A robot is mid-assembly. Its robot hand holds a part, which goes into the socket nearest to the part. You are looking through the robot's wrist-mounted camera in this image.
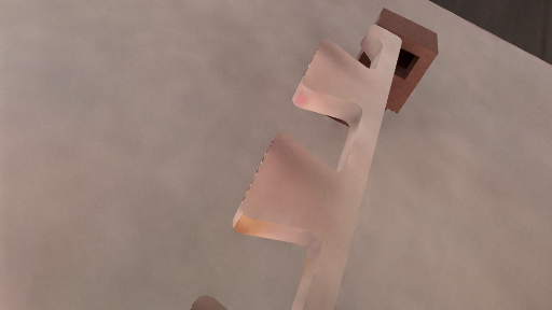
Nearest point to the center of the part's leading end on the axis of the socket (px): (394, 68)
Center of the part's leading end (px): (381, 39)
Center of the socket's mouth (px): (395, 60)
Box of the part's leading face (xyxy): [362, 22, 402, 55]
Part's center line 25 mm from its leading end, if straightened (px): (375, 61)
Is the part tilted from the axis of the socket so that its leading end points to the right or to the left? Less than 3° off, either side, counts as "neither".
neither
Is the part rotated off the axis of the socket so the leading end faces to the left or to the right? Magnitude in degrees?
1.7° right
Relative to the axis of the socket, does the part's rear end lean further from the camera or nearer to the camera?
Further
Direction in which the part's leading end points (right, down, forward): [0.33, -0.71, 0.62]
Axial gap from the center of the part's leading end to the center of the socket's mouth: 9.1 mm
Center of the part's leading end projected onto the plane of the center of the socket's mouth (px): (383, 32)
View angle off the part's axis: 31.7°
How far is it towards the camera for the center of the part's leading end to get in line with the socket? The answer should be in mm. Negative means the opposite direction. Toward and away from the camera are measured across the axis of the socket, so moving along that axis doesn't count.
-10.4
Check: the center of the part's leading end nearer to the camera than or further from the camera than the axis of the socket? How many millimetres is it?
10.4 mm nearer
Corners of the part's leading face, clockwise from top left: (373, 22), (402, 38), (390, 55), (362, 40)
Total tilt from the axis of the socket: 14.7°
